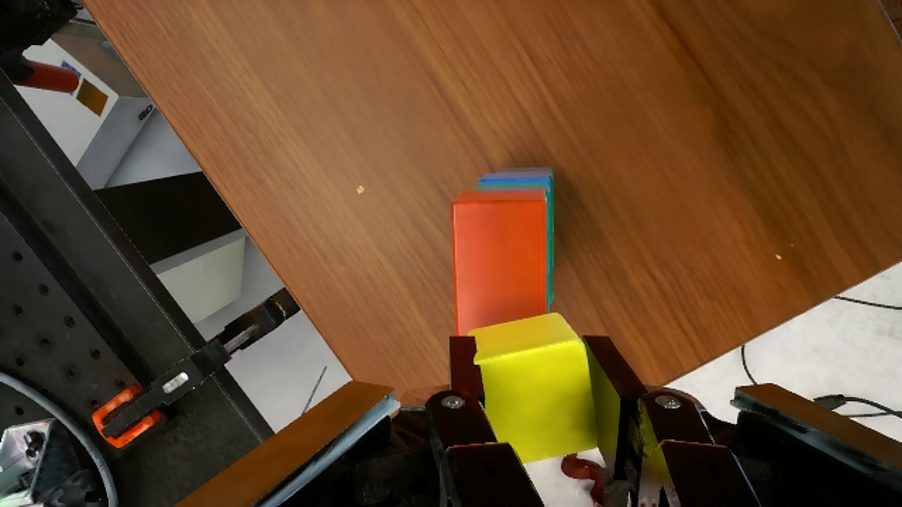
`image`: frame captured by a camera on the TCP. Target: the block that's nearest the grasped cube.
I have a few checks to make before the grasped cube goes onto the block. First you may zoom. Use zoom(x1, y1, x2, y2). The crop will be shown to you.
zoom(260, 17, 750, 507)
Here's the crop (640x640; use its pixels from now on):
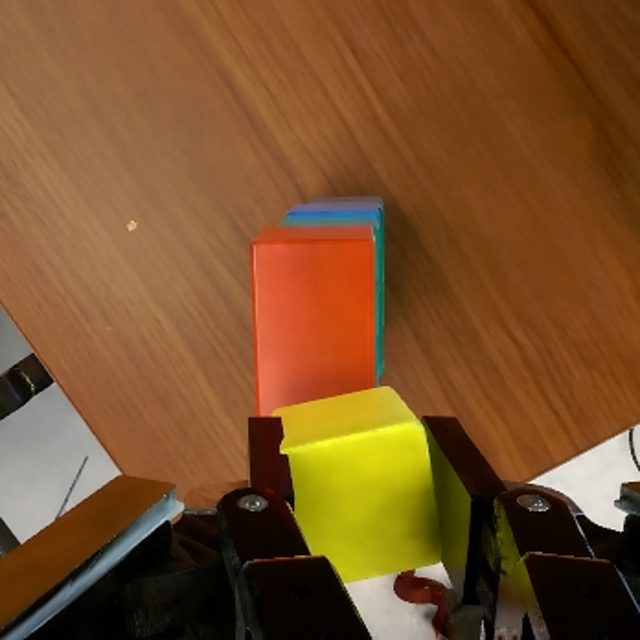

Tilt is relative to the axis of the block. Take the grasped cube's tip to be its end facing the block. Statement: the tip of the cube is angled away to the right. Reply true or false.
false

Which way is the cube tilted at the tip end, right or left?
Left

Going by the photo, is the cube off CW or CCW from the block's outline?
It's off 9° CCW.

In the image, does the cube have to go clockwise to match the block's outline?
Yes.

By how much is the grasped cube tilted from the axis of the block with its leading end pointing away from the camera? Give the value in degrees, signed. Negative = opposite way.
6

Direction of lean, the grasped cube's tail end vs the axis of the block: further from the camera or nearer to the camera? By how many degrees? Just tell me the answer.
Nearer, 6°

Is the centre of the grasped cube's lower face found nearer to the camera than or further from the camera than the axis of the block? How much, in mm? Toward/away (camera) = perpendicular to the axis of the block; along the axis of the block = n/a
Further, 17 mm
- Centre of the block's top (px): (314, 363)
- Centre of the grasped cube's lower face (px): (342, 457)
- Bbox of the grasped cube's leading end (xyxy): [268, 383, 414, 528]
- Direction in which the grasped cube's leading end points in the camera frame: [-0.02, -0.14, 0.99]
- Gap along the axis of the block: 14 mm
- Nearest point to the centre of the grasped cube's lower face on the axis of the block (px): (310, 382)
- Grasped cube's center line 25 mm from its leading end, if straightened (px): (339, 508)
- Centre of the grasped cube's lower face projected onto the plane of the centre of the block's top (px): (343, 433)
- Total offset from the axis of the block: 19 mm
